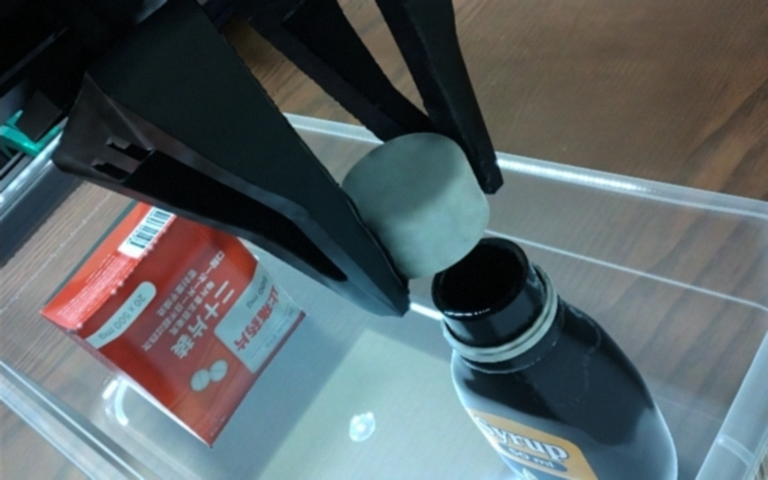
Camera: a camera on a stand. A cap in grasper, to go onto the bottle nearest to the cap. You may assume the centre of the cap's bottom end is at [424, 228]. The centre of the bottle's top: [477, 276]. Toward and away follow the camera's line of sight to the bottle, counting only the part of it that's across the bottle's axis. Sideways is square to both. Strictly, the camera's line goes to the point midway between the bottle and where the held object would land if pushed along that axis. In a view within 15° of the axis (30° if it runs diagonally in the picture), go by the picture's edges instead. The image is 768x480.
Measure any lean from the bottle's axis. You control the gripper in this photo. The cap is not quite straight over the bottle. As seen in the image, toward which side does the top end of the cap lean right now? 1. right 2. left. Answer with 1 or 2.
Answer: 1
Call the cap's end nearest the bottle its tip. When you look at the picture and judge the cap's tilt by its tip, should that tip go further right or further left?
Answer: The tip should go further right.
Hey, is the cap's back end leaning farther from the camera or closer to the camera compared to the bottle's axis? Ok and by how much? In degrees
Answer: 1 deg farther
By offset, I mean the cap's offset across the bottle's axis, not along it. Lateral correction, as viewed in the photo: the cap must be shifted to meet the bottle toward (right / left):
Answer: Right
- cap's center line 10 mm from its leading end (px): [408, 196]
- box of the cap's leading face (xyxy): [362, 181, 489, 280]
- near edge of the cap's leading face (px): [449, 268]
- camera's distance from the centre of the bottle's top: 19.6 cm
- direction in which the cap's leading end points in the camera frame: [0.39, 0.67, 0.63]
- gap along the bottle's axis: 20.6 mm
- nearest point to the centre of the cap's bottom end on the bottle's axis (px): [443, 220]
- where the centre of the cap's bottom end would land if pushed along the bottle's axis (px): [460, 283]
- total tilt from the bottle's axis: 4 deg
